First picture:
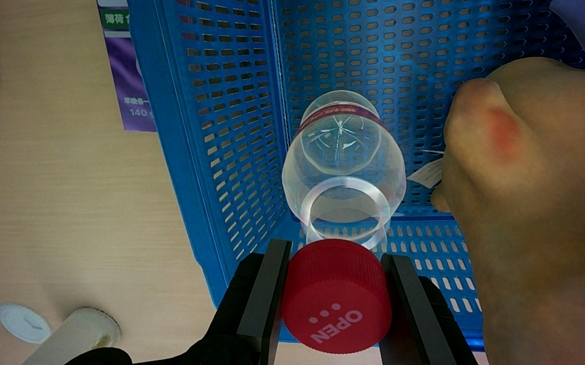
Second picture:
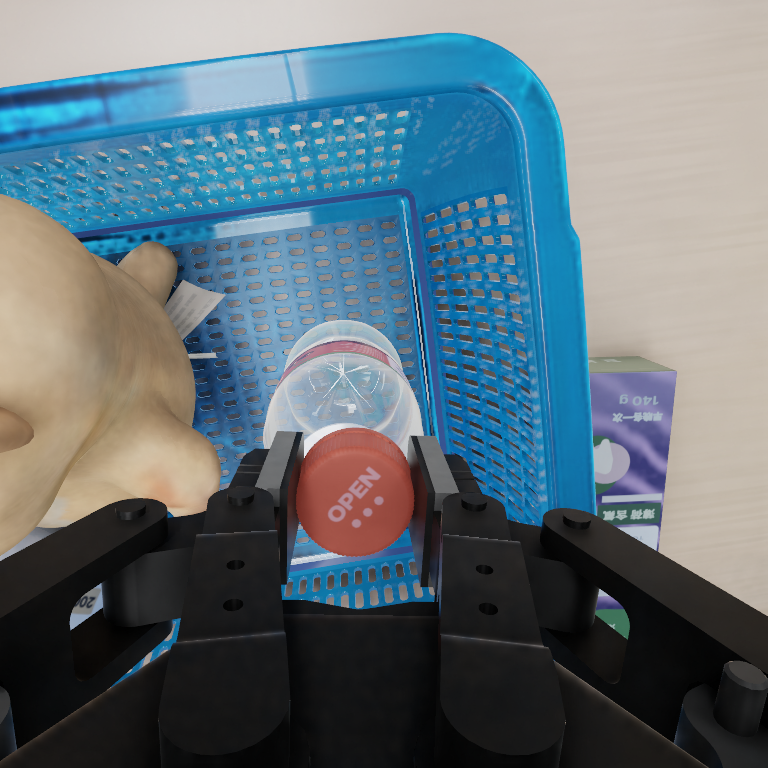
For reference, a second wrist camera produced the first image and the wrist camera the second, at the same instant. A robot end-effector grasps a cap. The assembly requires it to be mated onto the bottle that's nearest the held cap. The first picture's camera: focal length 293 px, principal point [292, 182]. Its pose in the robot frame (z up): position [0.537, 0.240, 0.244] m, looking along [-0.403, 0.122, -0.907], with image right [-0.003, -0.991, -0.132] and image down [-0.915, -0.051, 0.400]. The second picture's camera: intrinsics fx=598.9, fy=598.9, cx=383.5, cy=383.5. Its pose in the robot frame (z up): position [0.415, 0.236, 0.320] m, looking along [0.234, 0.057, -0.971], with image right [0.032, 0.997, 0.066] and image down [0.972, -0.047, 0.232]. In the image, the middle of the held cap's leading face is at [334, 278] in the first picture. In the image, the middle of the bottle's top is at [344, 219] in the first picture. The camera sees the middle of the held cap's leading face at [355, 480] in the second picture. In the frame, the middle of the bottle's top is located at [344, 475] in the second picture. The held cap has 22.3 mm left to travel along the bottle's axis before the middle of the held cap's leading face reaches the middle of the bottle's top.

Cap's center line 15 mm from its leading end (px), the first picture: [335, 320]
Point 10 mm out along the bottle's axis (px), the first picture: [345, 234]
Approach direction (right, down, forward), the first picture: [0.13, -0.40, 0.91]
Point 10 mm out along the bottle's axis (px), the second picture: [344, 489]
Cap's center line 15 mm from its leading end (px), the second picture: [355, 504]
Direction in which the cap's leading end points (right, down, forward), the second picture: [-0.05, -0.21, 0.98]
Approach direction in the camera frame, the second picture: [-0.07, -0.23, 0.97]
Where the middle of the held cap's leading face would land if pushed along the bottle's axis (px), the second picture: [353, 451]
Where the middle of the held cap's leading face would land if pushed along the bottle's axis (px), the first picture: [334, 235]
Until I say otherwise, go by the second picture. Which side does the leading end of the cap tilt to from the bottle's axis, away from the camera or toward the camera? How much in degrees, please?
Away, 1.1°
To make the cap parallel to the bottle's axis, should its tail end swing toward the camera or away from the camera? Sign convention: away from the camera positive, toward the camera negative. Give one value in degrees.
1.1
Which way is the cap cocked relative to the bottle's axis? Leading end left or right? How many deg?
Right, 0.9°
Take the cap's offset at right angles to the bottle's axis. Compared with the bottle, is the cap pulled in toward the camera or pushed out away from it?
Pulled in
